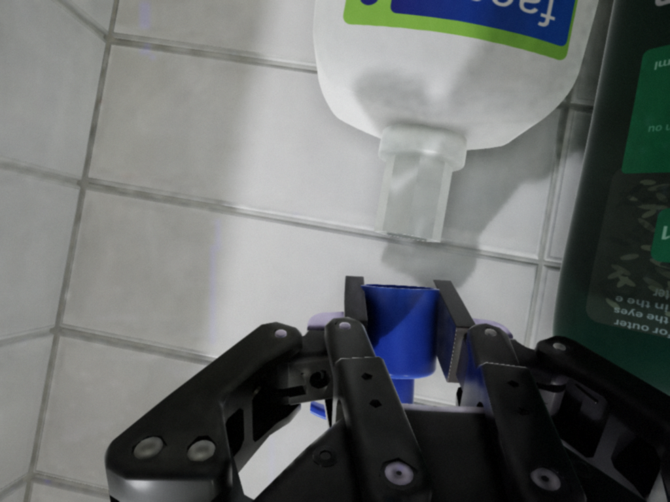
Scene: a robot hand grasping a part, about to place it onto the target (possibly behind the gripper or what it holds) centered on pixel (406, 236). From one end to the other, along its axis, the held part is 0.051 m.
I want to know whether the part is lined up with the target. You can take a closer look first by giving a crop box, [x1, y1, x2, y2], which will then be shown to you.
[310, 210, 520, 420]
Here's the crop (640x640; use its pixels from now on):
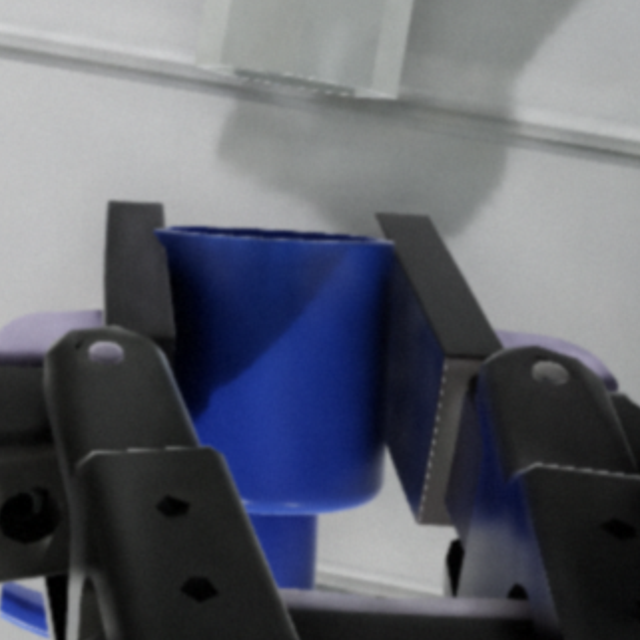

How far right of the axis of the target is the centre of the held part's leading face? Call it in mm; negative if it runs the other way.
0.5

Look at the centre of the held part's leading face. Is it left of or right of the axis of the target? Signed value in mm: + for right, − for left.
0.5

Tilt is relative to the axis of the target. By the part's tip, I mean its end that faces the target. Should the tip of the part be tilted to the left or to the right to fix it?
The tip should be tilted to the right.

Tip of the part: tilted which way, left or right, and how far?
7° to the left

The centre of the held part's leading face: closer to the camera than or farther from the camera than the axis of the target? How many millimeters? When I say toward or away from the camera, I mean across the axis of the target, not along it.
Can't tell exactly from this view: probably between 4.0 mm closer and 12.0 mm farther. I'd look again from closer, or from another side.

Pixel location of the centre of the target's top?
(293, 82)

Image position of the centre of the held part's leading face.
(271, 233)

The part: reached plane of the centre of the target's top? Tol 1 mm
no

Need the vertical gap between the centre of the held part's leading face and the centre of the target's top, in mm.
19.1 mm

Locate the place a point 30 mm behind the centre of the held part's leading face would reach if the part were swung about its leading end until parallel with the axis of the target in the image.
(229, 472)

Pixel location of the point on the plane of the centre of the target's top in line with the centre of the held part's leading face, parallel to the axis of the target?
(298, 82)

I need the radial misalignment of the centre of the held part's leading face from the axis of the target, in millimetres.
1.1 mm
